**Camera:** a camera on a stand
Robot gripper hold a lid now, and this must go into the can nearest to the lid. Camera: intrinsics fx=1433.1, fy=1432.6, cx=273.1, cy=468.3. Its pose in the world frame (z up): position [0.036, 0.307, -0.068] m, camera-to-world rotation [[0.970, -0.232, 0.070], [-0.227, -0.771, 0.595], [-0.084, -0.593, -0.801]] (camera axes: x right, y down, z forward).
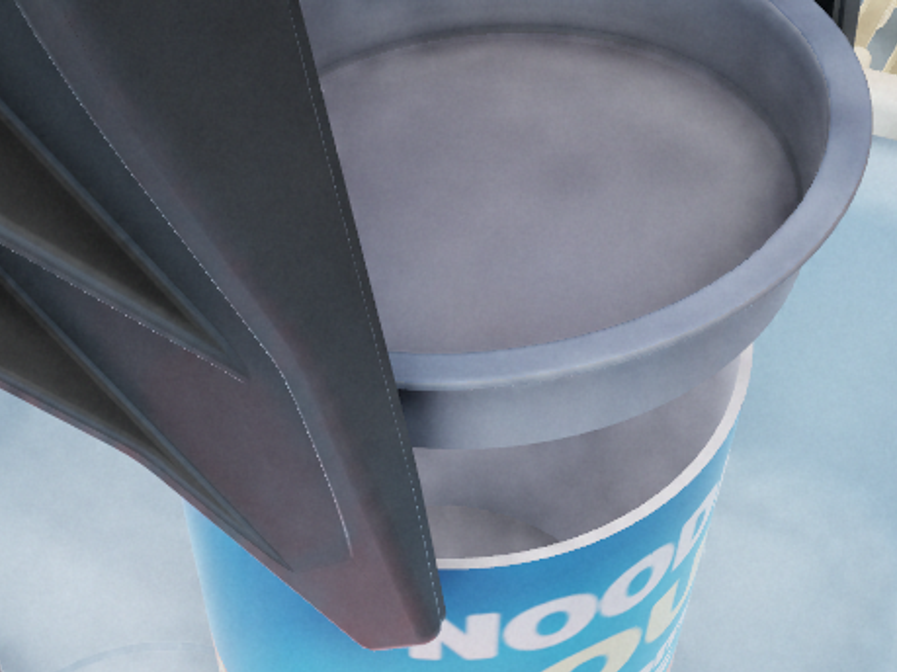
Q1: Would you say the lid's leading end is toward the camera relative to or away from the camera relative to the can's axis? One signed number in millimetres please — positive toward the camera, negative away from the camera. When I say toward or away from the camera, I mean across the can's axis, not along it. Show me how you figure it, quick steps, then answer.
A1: Lower end at (478, 216), can at (445, 318)
Gap along the axis ≈ 16.1 mm
Pushed straight in, it lands at (473, 330)
Its miss has a component of 11.1 px toward the camera
Scale that way ≈ 7.18 px/mm
Offset = 11.1 / 7.18 = 1.5 mm
Answer: +1.5
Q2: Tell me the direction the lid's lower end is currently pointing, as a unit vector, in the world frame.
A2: [0.06, -0.10, -0.99]
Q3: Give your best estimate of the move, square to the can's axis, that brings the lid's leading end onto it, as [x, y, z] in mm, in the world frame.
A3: [-2.3, 2.4, 0.0]
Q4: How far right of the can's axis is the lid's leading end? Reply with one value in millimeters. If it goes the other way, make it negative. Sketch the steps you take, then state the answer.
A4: Lower end at (478, 216), can at (445, 318)
Gap along the axis ≈ 16.1 mm
Pushed straight in, it lands at (473, 330)
Its miss has a component of 29.0 px right
Scale that way ≈ 9.7 px/mm
Offset = 29.0 / 9.7 = 3.0 mm
Answer: +3.0
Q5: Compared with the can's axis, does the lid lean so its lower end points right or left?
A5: Right
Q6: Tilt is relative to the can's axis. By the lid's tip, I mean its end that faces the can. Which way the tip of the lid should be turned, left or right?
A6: It should be turned to the left.
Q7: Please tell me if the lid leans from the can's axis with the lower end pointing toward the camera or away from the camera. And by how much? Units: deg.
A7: Toward, 4 degrees
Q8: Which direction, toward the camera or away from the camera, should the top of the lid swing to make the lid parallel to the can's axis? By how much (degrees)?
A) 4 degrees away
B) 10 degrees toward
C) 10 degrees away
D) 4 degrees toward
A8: D
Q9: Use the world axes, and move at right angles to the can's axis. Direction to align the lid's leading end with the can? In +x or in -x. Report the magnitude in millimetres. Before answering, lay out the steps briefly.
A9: Move right ≈ -3.0 mm, along [0.95, -0.32, 0.00]
Move away from the camera ≈ 1.5 mm, along [0.32, 0.95, 0.00]
x: -3.0 × 0.95 + 1.5 × 0.32 = -2.4 mm
Answer: -x, 2.4 mm
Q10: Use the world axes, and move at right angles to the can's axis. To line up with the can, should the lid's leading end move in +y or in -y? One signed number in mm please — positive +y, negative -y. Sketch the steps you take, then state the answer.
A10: Move right ≈ -3.0 mm, along [0.95, -0.32, 0.00]
Move away from the camera ≈ 1.5 mm, along [0.32, 0.95, 0.00]
y: -3.0 × -0.32 + 1.5 × 0.95 = 2.4 mm
Answer: +2.4
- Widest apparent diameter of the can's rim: 580 px
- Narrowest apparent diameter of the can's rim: 427 px
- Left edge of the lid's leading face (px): (175, 235)
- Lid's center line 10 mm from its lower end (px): (471, 128)
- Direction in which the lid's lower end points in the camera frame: [0.17, 0.65, 0.74]
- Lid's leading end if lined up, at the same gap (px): (447, 204)
